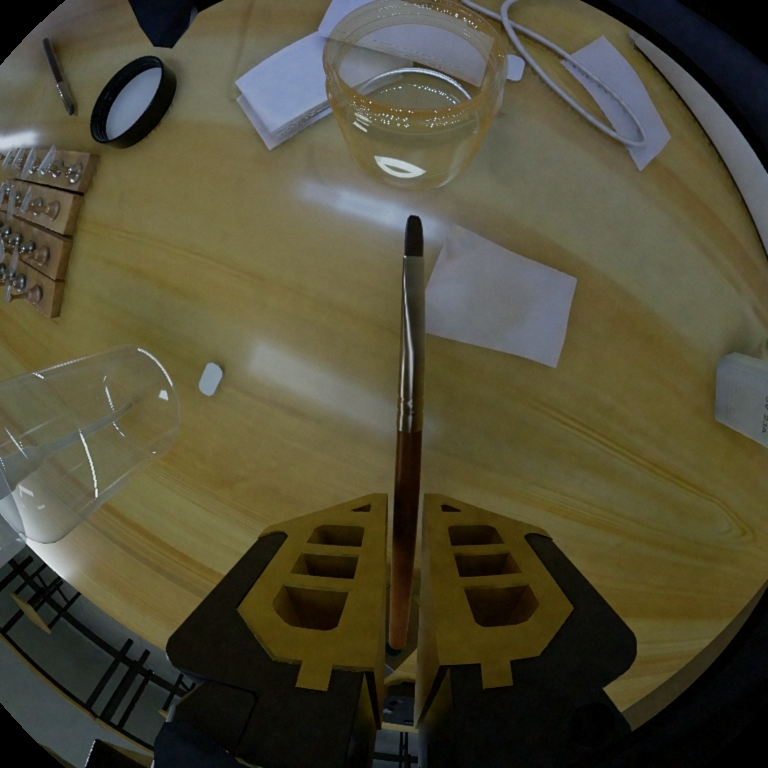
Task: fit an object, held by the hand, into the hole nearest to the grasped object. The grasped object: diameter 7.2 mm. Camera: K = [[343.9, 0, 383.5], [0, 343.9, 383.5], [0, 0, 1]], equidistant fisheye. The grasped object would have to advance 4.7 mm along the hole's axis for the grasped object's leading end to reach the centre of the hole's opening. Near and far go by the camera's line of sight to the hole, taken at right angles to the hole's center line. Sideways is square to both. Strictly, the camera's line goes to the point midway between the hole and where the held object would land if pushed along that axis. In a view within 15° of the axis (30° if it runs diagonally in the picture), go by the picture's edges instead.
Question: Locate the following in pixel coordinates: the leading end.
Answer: (397, 644)
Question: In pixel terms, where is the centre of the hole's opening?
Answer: (392, 648)
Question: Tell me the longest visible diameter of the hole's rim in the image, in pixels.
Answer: 19
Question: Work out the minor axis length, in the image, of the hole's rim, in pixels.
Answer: 14
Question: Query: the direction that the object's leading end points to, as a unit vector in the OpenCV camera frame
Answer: [0.00, 0.94, 0.35]
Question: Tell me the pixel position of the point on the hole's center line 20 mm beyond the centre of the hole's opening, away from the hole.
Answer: (415, 627)
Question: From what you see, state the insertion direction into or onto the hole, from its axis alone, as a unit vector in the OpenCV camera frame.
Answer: [-0.43, 0.87, 0.26]
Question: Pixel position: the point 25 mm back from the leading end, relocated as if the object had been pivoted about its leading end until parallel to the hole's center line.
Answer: (426, 615)
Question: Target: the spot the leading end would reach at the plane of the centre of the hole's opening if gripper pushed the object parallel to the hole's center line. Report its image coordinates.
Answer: (392, 648)
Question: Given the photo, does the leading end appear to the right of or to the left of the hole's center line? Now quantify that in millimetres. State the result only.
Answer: 0.1 mm left
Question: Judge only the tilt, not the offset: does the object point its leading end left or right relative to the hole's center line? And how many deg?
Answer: 16.8 deg right
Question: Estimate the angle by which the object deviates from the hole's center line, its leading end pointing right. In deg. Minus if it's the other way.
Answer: +16.8
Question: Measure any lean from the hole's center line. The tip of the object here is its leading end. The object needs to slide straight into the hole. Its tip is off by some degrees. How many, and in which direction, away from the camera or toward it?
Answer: 19.4 degrees, away from the camera.
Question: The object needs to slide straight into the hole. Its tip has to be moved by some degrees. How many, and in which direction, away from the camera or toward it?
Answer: 19.4 degrees, toward the camera.
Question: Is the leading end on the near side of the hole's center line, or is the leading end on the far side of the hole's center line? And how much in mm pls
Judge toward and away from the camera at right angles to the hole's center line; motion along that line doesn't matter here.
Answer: 0.2 mm to the near side
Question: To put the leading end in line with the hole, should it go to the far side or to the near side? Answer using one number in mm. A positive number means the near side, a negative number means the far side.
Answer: -0.2
